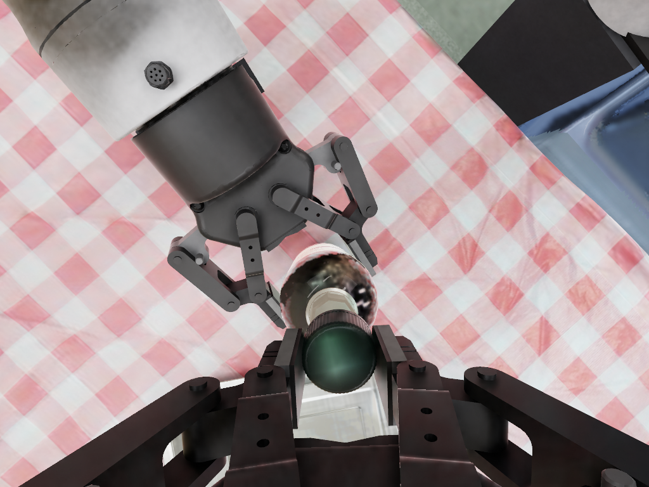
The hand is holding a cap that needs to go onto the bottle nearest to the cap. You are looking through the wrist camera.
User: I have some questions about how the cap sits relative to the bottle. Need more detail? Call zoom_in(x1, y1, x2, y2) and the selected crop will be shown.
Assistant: zoom_in(280, 270, 420, 410)
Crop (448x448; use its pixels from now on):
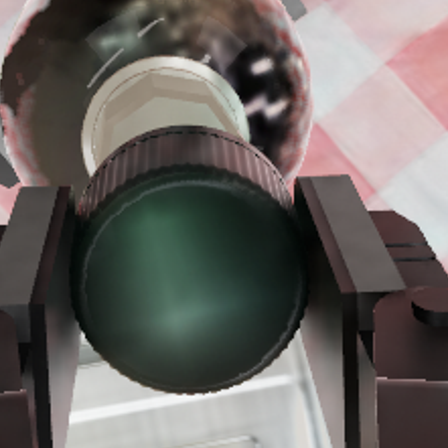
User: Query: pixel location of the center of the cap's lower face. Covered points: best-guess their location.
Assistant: (186, 230)
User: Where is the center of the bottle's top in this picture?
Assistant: (171, 162)
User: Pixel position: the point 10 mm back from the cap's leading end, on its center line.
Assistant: (188, 261)
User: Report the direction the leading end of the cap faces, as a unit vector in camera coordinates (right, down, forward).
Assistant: [0.01, -0.12, 0.99]
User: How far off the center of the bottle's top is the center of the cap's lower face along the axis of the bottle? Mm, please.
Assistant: Hard to tell from nearly end-on: about 20 to 41 mm. A look from the side would help.
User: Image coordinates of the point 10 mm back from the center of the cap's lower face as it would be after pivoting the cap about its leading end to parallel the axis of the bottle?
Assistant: (192, 255)
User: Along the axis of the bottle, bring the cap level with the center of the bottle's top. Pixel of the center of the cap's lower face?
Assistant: (172, 174)
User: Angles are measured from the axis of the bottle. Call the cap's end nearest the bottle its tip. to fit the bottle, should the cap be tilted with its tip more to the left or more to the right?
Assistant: left
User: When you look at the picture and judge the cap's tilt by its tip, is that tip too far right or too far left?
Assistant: The tip is too far right.
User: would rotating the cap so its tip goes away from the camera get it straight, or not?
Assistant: yes
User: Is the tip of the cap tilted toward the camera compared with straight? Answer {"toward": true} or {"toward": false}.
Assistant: {"toward": true}
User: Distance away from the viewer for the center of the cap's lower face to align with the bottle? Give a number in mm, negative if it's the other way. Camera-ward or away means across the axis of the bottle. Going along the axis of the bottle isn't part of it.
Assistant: -2.0
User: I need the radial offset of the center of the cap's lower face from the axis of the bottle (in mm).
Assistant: 2.0
